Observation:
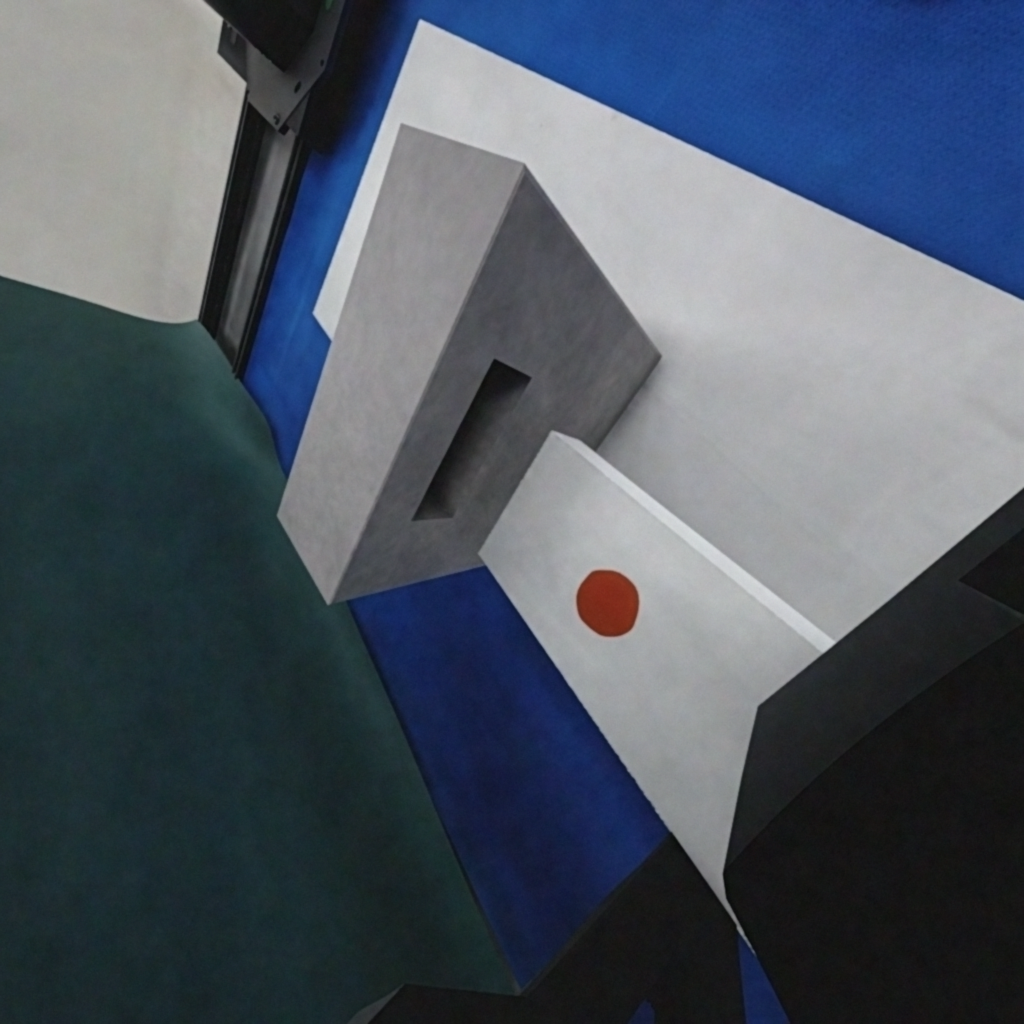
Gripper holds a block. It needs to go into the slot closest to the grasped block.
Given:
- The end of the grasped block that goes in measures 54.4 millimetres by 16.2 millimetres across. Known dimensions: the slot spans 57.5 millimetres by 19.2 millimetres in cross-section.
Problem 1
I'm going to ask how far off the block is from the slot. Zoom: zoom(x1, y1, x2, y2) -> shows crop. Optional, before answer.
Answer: zoom(310, 400, 830, 920)
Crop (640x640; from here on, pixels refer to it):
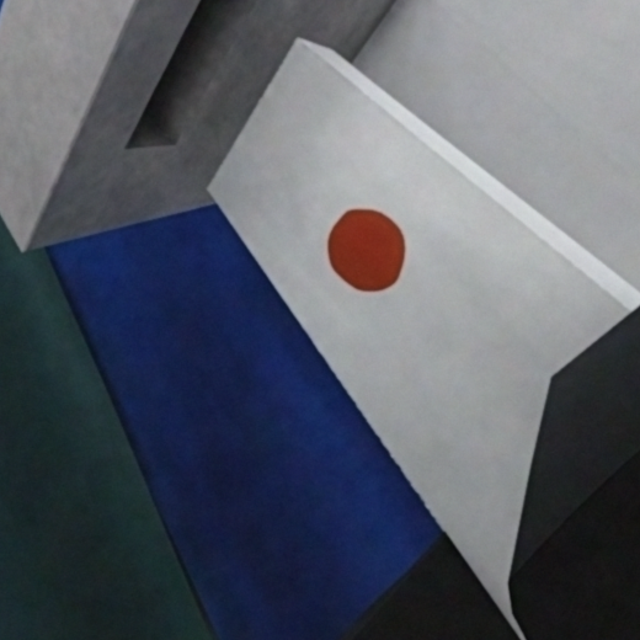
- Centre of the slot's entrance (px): [196, 63]
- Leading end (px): [266, 121]
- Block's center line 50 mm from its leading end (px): [384, 249]
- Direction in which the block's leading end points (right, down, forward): [-0.53, -0.62, 0.57]
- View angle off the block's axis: 55.0°
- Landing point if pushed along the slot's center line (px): [236, 93]
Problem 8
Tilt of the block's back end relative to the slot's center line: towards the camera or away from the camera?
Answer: Towards
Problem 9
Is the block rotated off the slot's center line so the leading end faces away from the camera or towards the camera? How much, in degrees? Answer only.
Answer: Away, 10.1°
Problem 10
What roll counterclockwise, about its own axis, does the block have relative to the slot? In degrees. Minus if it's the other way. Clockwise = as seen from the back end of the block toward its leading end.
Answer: 1.5
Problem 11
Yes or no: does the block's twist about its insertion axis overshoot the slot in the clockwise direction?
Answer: No
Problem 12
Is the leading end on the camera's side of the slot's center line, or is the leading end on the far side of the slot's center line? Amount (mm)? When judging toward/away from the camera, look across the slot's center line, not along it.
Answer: Far side, 26 mm
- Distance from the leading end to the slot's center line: 26 mm
